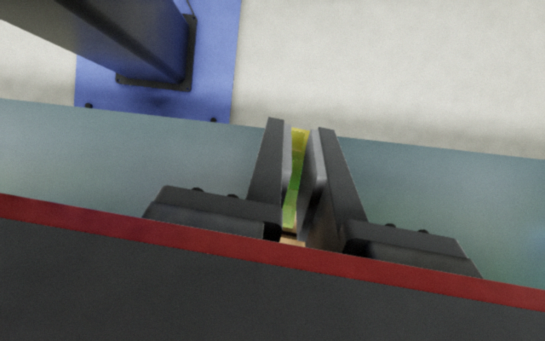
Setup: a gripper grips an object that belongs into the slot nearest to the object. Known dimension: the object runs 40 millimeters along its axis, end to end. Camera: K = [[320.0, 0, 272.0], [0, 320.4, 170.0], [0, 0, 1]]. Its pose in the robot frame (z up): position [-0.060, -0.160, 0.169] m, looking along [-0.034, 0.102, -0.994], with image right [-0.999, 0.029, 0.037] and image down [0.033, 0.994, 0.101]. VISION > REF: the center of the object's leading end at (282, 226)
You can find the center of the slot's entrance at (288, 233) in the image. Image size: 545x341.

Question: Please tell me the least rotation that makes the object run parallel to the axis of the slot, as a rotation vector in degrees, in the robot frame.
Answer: [-11, 3, 0]
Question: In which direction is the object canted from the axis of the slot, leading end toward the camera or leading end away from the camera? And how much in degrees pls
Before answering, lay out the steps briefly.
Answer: If it were straight, the object would be seen about 75° from end-on
It's seen about 87° from end-on
Its back end leans 87 - 75 = 12° away from the camera, so its leading end points toward the camera
Answer: Toward, 12 deg
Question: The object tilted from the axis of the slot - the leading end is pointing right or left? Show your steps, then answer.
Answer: Leading end at (282, 226)
30 mm back along its center line: (295, 152)
If it were straight, that would be at (297, 151)
The difference has a component of 2.5 px left
At about 2.55 px/mm, that's 2.5 / 2.55 = 1.0 mm
Its back end leans asin(1.0 / 30) = 2° that way, so its leading end points right
Answer: Right
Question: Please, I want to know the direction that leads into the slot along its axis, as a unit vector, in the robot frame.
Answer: [0.23, 0.97, 0.00]
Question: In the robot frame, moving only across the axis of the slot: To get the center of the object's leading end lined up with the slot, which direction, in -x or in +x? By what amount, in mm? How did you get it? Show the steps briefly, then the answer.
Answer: Move right ≈ 2.8 mm, along [-0.97, 0.23, 0.13]
Move away from the camera ≈ -2.3 mm, along [-0.13, 0.03, -0.99]
x: 2.8 × -0.97 + -2.3 × -0.13 = -2.4 mm
Answer: -x, 2.4 mm
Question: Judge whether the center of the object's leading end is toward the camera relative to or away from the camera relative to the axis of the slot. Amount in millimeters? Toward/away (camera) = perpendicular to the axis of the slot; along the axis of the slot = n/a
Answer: Away, 2.3 mm
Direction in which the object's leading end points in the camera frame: [-0.18, 0.98, -0.11]
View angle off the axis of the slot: 74 deg
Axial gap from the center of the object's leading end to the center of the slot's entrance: 1.5 mm
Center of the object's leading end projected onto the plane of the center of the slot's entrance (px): (281, 230)
